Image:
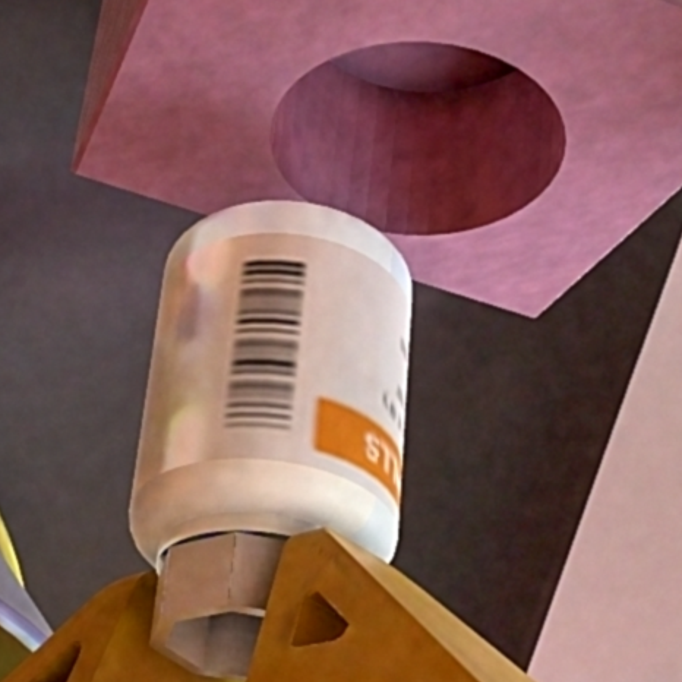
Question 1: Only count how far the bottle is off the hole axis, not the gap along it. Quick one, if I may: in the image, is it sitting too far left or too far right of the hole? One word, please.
left
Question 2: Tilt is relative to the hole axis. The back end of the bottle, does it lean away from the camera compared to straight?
No
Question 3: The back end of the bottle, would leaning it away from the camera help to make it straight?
Yes
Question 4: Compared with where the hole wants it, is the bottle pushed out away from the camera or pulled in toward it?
Pushed out
